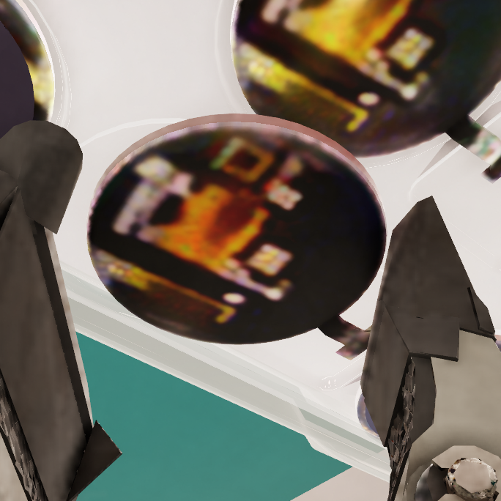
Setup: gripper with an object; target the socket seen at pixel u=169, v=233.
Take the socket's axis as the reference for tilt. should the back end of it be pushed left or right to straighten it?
right
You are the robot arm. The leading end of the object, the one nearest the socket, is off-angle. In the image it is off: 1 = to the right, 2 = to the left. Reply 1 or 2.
1
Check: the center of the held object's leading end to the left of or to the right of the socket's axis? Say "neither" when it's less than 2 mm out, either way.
Right
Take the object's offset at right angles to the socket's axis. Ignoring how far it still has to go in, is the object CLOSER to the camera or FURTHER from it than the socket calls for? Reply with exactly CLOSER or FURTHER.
CLOSER
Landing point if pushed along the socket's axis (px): (227, 147)
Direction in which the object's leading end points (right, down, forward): [0.01, -0.80, 0.61]
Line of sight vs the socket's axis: 43 degrees
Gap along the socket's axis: 22 mm
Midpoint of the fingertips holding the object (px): (236, 237)
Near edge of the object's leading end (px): (234, 110)
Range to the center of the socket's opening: 16.1 cm
